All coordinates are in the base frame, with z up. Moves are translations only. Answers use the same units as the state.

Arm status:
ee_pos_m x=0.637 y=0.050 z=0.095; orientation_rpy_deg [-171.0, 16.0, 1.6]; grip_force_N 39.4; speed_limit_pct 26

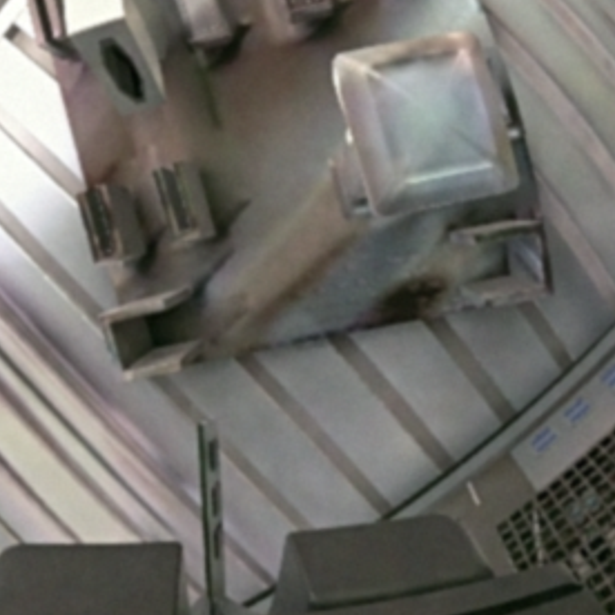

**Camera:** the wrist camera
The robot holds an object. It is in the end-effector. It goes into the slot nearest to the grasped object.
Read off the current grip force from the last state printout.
39.4 N

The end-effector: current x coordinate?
0.637 m

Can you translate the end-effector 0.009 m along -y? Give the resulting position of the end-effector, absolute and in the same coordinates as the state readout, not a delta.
x=0.637 y=0.041 z=0.095
